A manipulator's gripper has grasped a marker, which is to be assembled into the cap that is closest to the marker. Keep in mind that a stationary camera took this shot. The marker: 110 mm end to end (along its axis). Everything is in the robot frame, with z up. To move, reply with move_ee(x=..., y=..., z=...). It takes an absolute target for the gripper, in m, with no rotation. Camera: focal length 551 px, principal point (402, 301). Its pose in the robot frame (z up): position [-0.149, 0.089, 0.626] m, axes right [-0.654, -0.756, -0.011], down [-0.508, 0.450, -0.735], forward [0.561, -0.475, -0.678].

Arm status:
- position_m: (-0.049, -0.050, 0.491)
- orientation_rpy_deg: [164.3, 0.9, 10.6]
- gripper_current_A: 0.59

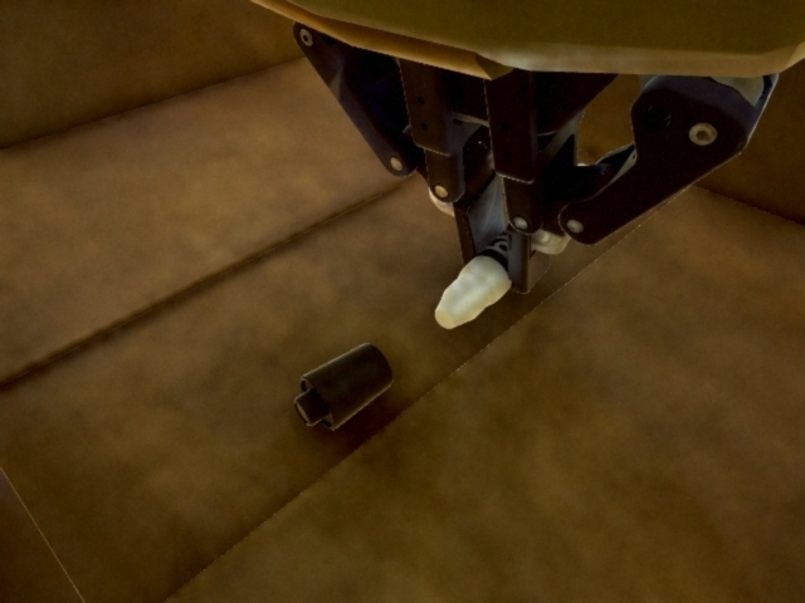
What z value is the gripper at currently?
0.491 m
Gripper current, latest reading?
0.59 A
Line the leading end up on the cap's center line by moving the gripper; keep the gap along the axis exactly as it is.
move_ee(x=-0.051, y=-0.050, z=0.493)
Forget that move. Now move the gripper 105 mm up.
move_ee(x=-0.049, y=-0.050, z=0.596)
